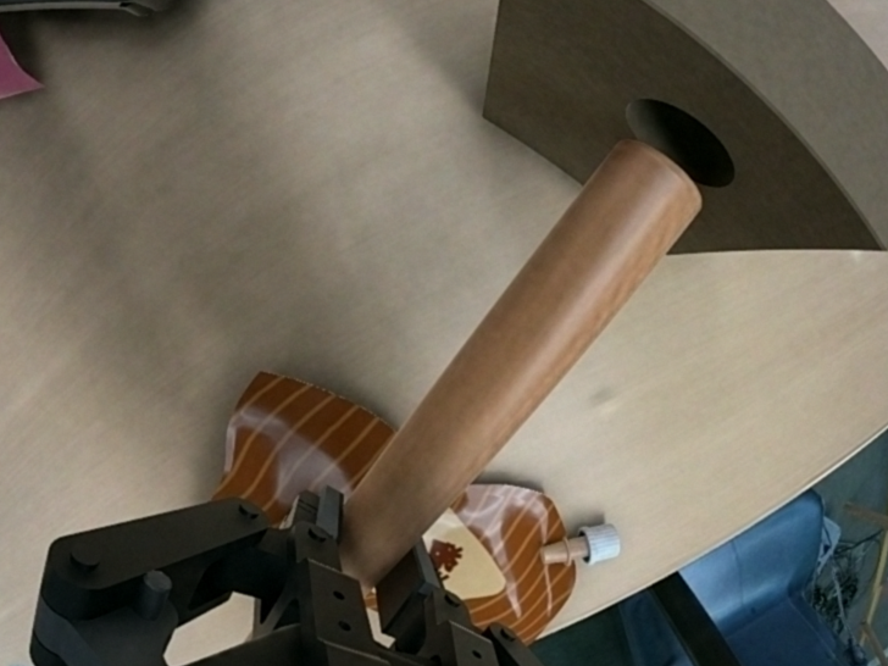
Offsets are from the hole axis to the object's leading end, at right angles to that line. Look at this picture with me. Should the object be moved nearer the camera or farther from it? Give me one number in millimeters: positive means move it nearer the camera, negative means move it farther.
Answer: +1.8 mm

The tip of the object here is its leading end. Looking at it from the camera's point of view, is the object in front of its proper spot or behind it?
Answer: behind

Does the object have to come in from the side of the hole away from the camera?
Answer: Yes

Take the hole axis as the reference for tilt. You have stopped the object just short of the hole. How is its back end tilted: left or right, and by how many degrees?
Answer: Left, 3°

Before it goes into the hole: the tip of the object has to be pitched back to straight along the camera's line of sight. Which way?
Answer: Away from the lens

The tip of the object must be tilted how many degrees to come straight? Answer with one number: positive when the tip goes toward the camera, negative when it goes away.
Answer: -8°

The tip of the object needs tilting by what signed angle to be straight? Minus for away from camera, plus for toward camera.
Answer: -8°
